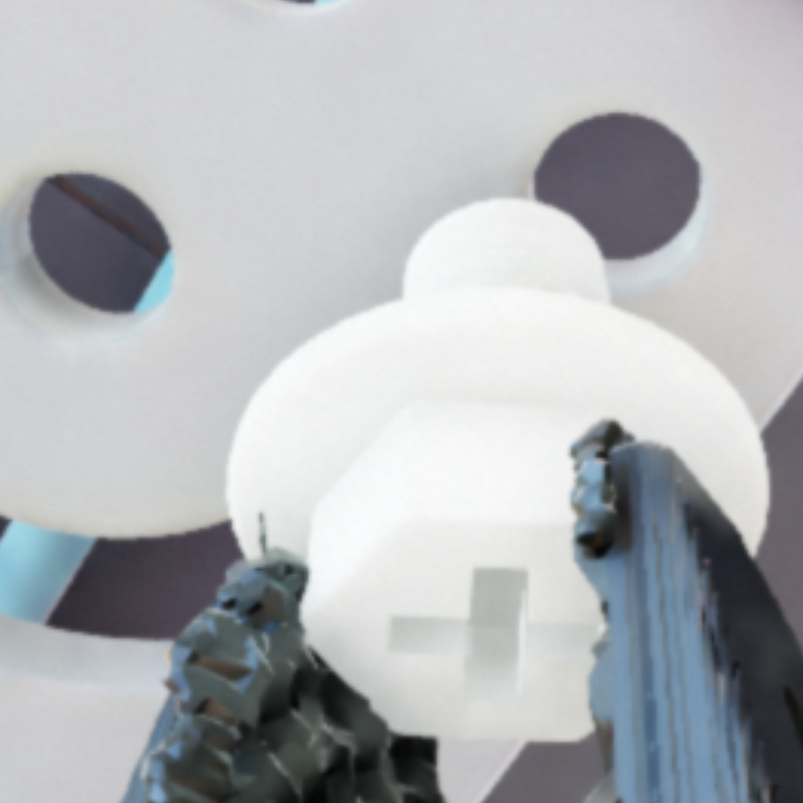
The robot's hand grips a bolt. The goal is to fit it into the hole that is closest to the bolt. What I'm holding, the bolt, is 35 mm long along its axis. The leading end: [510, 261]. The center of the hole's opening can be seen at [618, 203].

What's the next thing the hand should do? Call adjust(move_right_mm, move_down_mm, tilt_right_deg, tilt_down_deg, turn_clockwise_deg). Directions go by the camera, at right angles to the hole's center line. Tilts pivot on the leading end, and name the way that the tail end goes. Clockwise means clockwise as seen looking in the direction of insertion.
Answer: adjust(8.1, -0.1, -2, -22, 0)
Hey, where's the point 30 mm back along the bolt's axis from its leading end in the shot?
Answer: [501, 566]
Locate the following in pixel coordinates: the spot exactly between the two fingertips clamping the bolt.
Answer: [478, 536]
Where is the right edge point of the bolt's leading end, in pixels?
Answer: [601, 260]
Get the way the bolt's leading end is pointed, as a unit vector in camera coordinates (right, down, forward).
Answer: [-0.03, -0.68, 0.74]
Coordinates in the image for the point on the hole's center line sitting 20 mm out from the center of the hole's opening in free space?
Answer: [618, 267]
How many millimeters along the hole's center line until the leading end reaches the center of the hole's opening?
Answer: Can't tell exactly when looking along the axis: about 14 to 28 mm. A look from the side would help.
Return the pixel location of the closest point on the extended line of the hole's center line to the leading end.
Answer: [618, 260]
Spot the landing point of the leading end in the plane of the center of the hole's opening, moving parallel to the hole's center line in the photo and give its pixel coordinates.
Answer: [523, 204]
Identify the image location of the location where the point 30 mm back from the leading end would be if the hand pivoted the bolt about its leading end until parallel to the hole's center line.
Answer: [475, 405]
